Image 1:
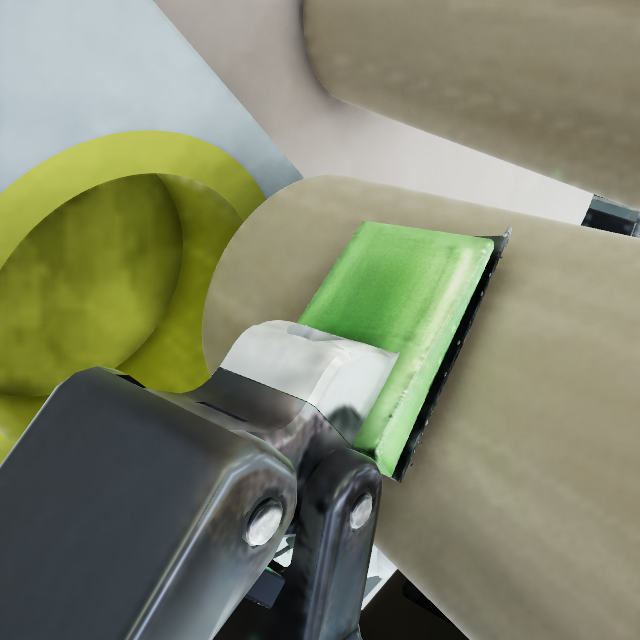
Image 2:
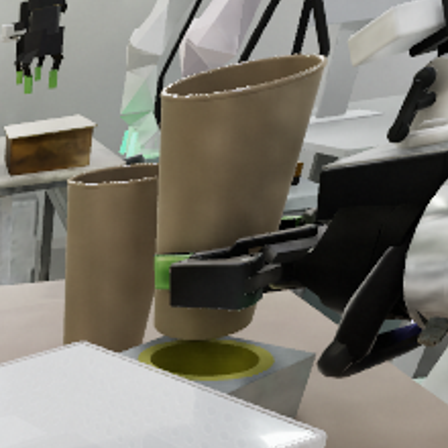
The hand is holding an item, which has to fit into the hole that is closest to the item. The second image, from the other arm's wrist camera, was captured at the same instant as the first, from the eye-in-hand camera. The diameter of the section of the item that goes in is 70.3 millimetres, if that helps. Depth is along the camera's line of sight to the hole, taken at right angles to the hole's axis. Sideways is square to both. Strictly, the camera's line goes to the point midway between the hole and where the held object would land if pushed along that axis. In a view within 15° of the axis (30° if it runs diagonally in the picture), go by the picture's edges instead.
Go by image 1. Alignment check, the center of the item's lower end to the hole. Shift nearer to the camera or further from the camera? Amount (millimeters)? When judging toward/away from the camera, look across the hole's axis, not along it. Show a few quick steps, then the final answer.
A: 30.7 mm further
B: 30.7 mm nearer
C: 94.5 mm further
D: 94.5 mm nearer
Image 1: leading end at [306, 299], hole at [141, 327]
Image 2: leading end at [201, 323], hole at [203, 358]
Let g be the gap along the axis, d the offset away from image 1's camera, and s the offset downward in image 1
s ≈ -26.9 mm
In image 1 it looks 28.6 mm out along the axis: 0.68 g + 0.73 d + 0.1 s = 28.6
In image 2 it looks 26.0 mm out along the axis: 0.94 g + 0.29 d - 0.18 s = 26.0
Solving: g = 13.0 mm, d = 30.7 mm
So: B
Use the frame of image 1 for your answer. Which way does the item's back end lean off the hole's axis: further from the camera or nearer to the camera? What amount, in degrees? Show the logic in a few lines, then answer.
Leading end at [306, 299]
50 mm back along its center line: [462, 382]
If it were straight, that would be at [471, 388]
The difference has a component of 9.1 px nearer to the camera
At about 1.62 px/mm, that's 9.1 / 1.62 = 5.6 mm
Its back end leans asin(5.6 / 50) = 6° that way, so its leading end points further from the camera
So: nearer, 6°
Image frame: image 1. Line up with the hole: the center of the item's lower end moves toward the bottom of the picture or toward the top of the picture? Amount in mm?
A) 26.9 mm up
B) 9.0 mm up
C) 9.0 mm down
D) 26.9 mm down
D
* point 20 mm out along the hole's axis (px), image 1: [194, 366]
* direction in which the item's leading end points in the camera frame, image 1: [-0.67, -0.37, 0.64]
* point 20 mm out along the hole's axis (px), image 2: [209, 331]
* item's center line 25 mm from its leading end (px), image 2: [206, 290]
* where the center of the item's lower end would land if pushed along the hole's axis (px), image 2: [197, 340]
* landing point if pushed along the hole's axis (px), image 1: [271, 280]
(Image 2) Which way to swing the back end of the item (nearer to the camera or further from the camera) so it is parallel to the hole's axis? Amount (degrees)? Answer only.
further, 6°
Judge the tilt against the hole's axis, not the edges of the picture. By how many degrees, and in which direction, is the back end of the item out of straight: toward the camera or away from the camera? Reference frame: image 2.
6°, toward the camera
